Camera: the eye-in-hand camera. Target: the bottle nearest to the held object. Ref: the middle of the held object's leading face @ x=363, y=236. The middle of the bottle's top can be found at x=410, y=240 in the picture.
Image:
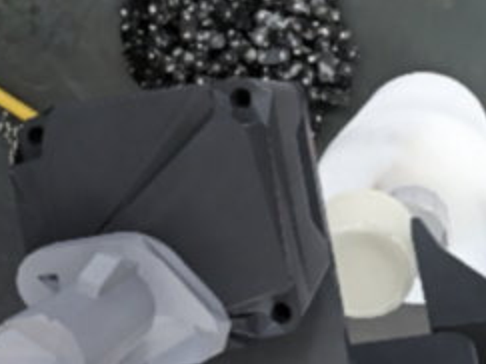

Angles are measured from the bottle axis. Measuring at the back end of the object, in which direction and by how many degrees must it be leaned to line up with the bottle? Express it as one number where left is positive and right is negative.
+6°

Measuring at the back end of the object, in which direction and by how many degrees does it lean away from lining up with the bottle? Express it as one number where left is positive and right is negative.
-6°

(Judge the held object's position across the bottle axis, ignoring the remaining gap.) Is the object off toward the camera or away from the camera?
toward the camera

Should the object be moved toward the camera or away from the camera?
away from the camera

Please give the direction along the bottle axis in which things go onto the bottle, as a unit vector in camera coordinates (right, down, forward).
[0.13, -0.19, 0.97]

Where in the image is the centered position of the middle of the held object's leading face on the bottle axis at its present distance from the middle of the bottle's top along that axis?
x=409, y=251

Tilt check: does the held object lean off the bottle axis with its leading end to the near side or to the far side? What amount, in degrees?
near side, 5 deg

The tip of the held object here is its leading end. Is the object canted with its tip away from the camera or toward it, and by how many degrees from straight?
Tip toward the camera, 5°

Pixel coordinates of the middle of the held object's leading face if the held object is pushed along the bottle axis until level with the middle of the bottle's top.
x=366, y=226

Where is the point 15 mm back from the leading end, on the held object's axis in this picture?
x=361, y=257

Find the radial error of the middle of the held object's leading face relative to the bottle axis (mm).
17.8 mm
